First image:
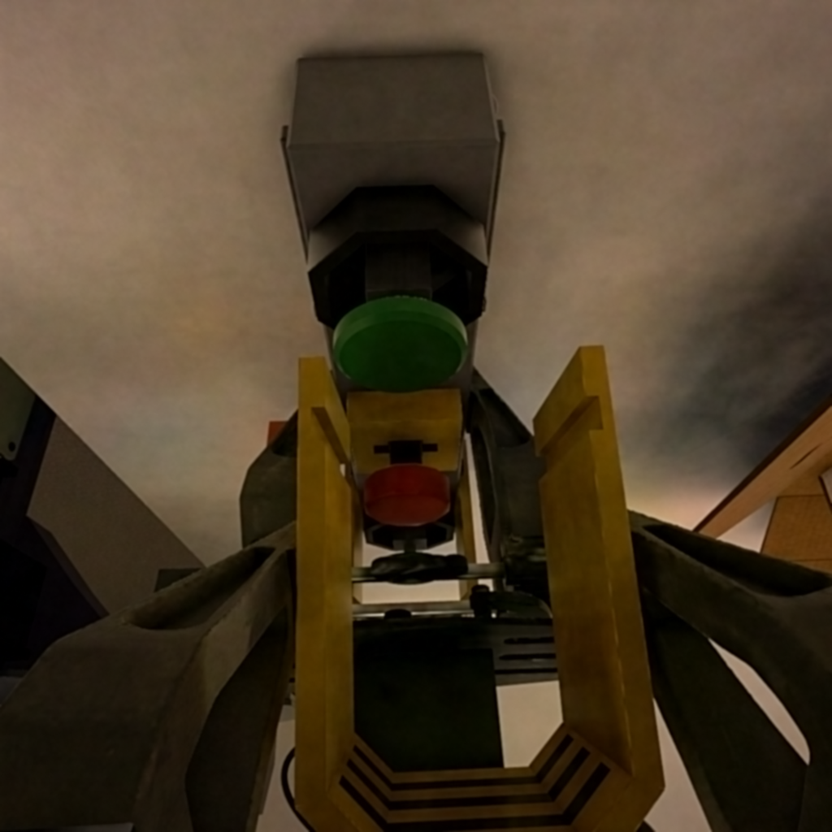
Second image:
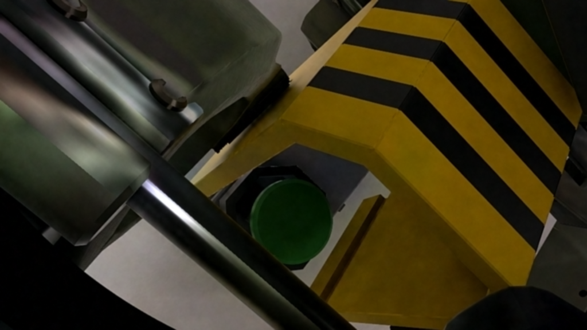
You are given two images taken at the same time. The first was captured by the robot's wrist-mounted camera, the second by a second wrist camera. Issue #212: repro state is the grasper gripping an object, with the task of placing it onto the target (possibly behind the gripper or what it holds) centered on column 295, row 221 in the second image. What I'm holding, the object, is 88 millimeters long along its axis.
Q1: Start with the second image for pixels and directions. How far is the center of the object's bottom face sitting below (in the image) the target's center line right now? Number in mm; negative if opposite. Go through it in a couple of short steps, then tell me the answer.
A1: Leading end at (283, 205), target at (295, 221)
Gap along the axis ≈ 10.0 mm
Pushed straight on, it lands at (275, 204)
Its miss has a component of 14.3 px up in the image
Scale that way ≈ 2.71 px/mm
Offset = 14.3 / 2.71 = 5.3 mm
Answer: -5.3
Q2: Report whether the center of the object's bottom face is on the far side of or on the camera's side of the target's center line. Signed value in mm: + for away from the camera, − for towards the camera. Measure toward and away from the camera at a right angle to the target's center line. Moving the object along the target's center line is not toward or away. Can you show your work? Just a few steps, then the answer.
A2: The second image: leading end at (283, 205), target at (295, 221)
The first image: leading end at (445, 392), target at (400, 359)
Let g be the gap along the axis, d the offset away from the second image's camera, and s the offset downward in the second image
s ≈ -5.3 mm
In the second image it looks -5.1 mm out along the axis: 0.33 g + 0.94 d + 0.04 s = -5.1
In the first image it looks 7.7 mm out along the axis: 0.81 g + 0.33 d - 0.49 s = 7.7
Solving: g = 9.8 mm, d = -8.6 mm
Answer: -8.6
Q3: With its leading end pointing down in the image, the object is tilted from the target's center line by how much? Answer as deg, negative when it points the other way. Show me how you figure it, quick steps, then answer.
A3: Leading end at (283, 205)
50 mm back along its center line: (371, 170)
If it were straight, that would be at (345, 209)
The difference has a component of 42.7 px up in the image
At about 4.04 px/mm, that's 42.7 / 4.04 = 10.6 mm
Its back end leans asin(10.6 / 50) = 12° that way, so its leading end points down in the image
Answer: +12
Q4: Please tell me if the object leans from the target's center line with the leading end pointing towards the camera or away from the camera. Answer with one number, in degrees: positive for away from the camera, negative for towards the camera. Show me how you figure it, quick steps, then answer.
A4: Leading end at (283, 205)
50 mm back along its center line: (371, 170)
If it were straight, that would be at (345, 209)
The difference has a component of 24.1 px away from the camera
At about 3.65 px/mm, that's 24.1 / 3.65 = 6.6 mm
Its back end leans asin(6.6 / 50) = 8° that way, so its leading end points towards the camera
Answer: -8
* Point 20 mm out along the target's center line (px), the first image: (402, 432)
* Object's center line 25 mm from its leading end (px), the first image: (452, 500)
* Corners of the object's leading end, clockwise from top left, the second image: (261, 101), (372, 207), (306, 318), (170, 202)
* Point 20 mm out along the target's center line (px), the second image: (315, 225)
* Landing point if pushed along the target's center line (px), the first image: (443, 357)
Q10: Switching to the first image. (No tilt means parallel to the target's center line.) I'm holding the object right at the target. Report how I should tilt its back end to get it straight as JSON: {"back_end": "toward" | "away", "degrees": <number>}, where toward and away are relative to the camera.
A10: {"back_end": "toward", "degrees": 14}
